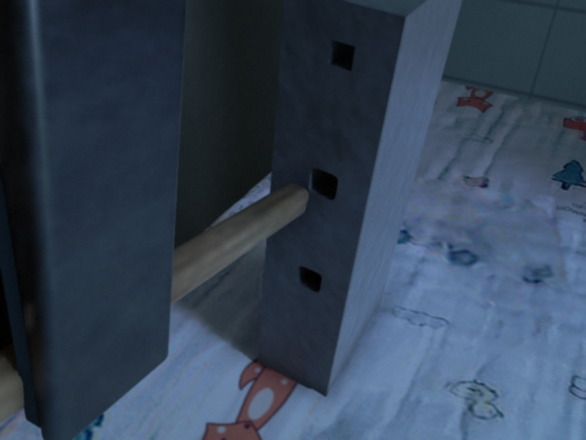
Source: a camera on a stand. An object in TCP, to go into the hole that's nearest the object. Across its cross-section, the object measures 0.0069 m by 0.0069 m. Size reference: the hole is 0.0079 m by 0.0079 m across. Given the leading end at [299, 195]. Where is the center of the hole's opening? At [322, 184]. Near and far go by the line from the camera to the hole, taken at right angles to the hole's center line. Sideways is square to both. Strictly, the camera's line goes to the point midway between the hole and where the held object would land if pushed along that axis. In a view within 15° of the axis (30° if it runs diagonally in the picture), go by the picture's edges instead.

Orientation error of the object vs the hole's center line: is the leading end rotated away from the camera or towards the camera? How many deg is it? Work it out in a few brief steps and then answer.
If it were straight, the object would be seen about 43° from end-on
It's seen about 33° from end-on
Its rear end leans 43 - 33 = 10° towards the camera, so its leading end points away from the camera
=> 10° away

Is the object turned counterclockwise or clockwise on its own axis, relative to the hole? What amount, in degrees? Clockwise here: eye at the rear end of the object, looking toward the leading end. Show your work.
Across its leading end, its midline runs from [288, 190] to [309, 200]
Matched to the hole, that would run from [288, 191] to [309, 200]
So it's rolled about 2° clockwise
=> 2° clockwise

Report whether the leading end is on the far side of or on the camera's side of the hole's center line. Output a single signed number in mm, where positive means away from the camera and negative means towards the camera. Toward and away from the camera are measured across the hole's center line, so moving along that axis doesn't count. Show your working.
Leading end at [299, 195], hole at [322, 184]
Gap along the axis ≈ 4.6 mm
Pushed straight in, it lands at [307, 187]
Its miss has a component of 12.6 px away from the camera
Scale that way ≈ 2.9 px/mm
Offset = 12.6 / 2.9 = 4.3 mm
=> 4.3
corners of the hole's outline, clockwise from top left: [310, 166], [338, 176], [334, 201], [307, 191]
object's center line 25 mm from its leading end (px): [247, 228]
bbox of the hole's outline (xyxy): [307, 166, 338, 201]
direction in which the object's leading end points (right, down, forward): [0.47, -0.33, 0.82]
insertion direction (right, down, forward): [0.48, -0.52, 0.70]
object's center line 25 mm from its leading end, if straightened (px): [247, 250]
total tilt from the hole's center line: 13°
